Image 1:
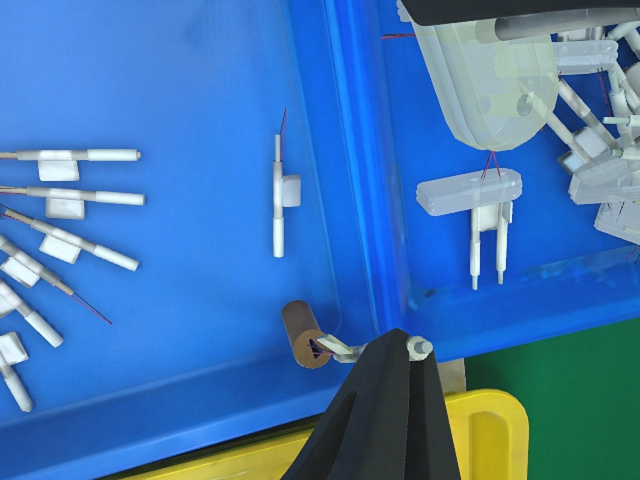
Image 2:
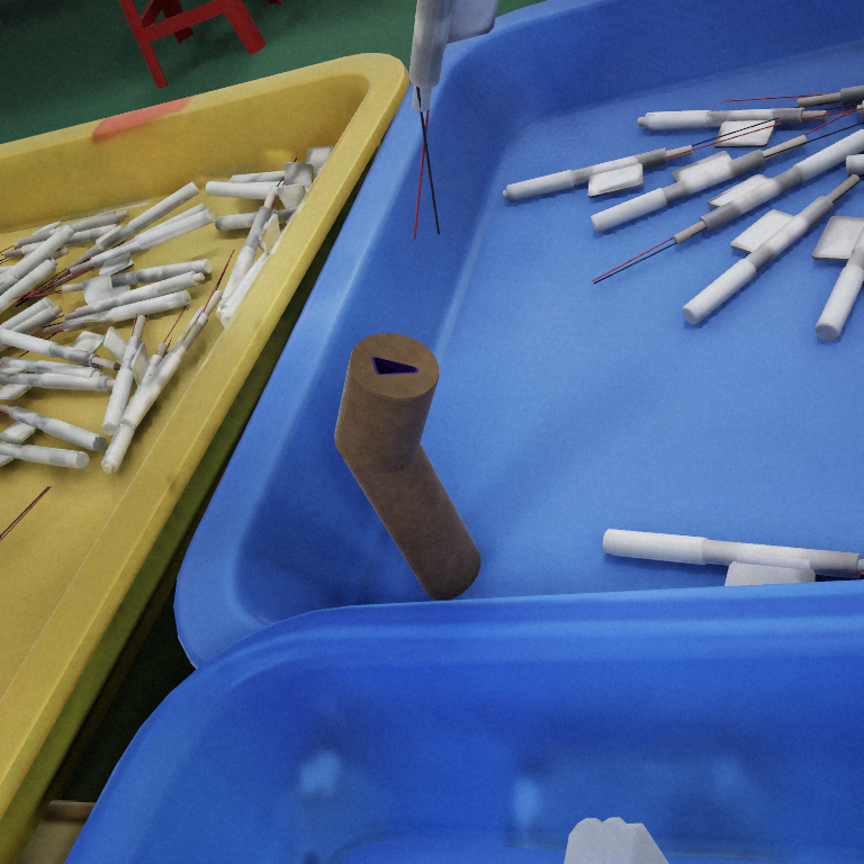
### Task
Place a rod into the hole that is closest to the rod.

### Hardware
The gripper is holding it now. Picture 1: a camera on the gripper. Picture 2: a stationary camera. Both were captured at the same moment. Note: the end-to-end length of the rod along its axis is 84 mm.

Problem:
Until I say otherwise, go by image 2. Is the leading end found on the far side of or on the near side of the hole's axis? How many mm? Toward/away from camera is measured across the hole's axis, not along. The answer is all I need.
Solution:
3.0 mm to the far side
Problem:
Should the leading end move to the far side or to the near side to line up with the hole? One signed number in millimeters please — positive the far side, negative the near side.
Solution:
-3.0
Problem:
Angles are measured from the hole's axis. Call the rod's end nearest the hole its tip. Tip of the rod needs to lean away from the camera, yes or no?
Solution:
No
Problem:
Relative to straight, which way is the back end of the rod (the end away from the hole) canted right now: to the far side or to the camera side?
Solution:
Camera side
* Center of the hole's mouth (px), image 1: (313, 348)
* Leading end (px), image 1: (309, 349)
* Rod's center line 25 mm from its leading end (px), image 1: (330, 345)
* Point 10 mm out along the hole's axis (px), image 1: (314, 347)
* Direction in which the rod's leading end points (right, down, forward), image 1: [-0.28, 0.26, 0.92]
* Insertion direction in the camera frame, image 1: [-0.07, 0.25, 0.96]
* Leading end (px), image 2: (426, 236)
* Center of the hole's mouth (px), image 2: (395, 364)
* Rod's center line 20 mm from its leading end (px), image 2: (440, 146)
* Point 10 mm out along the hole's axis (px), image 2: (405, 323)
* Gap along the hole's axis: 26.7 mm
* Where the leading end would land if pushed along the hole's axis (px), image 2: (397, 353)
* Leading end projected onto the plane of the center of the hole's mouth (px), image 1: (306, 351)
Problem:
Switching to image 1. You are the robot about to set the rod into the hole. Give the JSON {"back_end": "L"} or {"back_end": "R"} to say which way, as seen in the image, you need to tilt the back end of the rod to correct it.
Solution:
{"back_end": "L"}
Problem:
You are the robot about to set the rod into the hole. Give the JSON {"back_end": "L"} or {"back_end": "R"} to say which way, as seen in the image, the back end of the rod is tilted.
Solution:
{"back_end": "R"}
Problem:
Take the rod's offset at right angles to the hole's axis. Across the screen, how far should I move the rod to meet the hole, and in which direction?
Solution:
2.8 mm to the right
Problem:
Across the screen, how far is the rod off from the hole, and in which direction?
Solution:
2.8 mm to the left
